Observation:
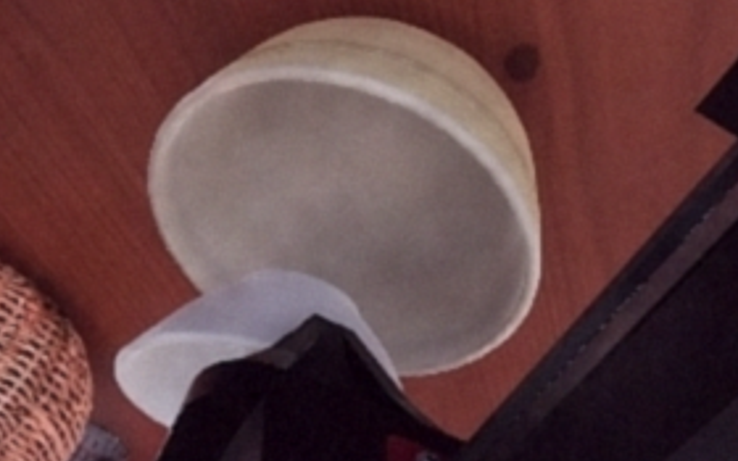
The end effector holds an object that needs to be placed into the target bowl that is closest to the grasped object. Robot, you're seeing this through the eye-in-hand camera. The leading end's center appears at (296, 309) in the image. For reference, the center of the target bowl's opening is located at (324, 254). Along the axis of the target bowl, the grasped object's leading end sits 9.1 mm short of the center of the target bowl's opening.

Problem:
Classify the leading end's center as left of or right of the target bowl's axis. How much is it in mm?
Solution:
Left, 0.4 mm
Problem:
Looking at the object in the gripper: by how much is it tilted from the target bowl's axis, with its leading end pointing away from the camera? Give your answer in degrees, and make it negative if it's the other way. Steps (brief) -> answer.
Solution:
If it were straight, the object would be seen about 54° from end-on
It's seen about 59° from end-on
Its tail end leans 59 - 54 = 5° away from the camera, so its leading end points toward the camera
Final answer: -5
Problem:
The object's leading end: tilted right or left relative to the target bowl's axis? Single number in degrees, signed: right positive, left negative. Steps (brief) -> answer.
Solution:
Leading end at (296, 309)
10 mm back along its center line: (288, 336)
If it were straight, that would be at (284, 333)
The difference has a component of 4.6 px right
At about 3.33 px/mm, that's 4.6 / 3.33 = 1.4 mm
Its tail end leans asin(1.4 / 10) = 8° that way, so its leading end points left
Final answer: -8
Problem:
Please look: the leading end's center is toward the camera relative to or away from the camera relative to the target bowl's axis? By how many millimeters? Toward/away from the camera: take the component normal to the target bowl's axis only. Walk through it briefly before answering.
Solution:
Leading end at (296, 309), target bowl at (324, 254)
Gap along the axis ≈ 9.1 mm
Pushed straight in, it lands at (306, 288)
Its miss has a component of 38.3 px away from the camera
Scale that way ≈ 2.11 px/mm
Offset = 38.3 / 2.11 = 18.2 mm
Final answer: Away, 18.2 mm
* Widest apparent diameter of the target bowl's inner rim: 387 px
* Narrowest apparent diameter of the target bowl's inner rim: 264 px
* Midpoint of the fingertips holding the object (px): (319, 333)
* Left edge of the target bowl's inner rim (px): (156, 174)
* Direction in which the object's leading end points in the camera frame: [0.28, -0.84, 0.47]
